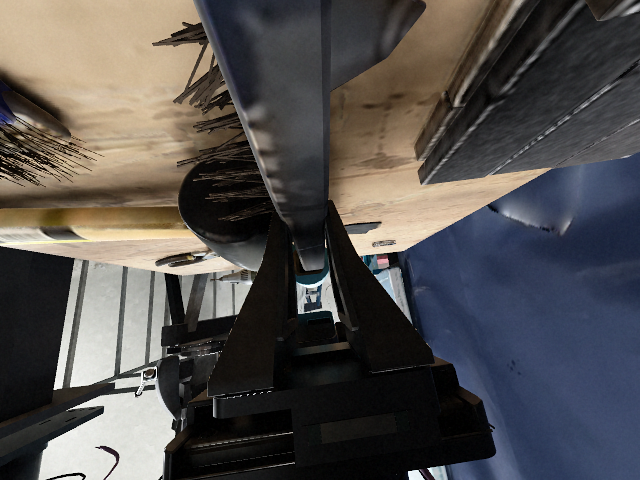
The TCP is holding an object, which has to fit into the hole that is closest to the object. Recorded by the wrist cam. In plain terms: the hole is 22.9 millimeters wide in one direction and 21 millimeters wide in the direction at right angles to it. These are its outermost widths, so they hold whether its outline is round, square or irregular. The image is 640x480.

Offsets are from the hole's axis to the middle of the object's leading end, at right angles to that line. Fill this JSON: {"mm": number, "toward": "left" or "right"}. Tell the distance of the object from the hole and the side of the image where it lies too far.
{"mm": 5.5, "toward": "right"}

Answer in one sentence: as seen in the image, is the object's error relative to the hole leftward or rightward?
Its error is rightward.

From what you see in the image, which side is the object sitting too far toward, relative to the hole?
The right

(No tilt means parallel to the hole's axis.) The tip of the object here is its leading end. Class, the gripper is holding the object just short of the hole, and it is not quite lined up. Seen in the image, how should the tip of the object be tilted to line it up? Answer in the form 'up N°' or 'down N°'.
up 6.0°

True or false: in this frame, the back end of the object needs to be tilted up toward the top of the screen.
False

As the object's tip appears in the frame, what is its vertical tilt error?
Tip tilted down
